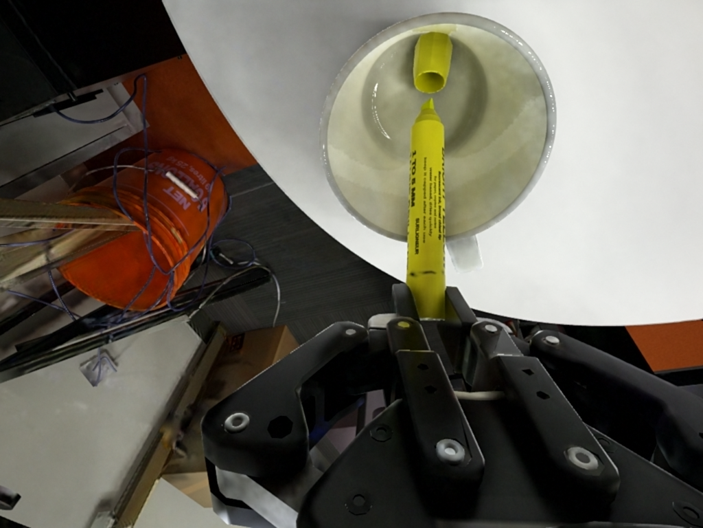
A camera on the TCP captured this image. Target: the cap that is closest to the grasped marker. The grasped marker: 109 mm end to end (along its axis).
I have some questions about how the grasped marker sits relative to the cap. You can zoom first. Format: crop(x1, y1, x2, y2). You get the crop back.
crop(370, 60, 490, 180)
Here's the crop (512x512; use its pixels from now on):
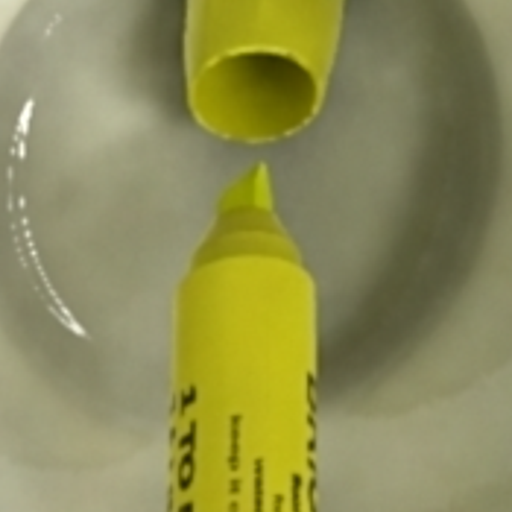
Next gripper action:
Swing the grasped marker's tail end 5 deg to the left and 4 deg toward the viewer, pivoting on its leading end. Then slide it straight in.
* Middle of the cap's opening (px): (254, 96)
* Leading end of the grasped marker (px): (248, 169)
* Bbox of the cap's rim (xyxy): [193, 50, 316, 139]
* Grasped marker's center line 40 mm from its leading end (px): (246, 488)
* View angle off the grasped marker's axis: 55 deg
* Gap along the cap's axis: 11.8 mm
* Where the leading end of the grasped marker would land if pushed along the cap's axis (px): (257, 84)
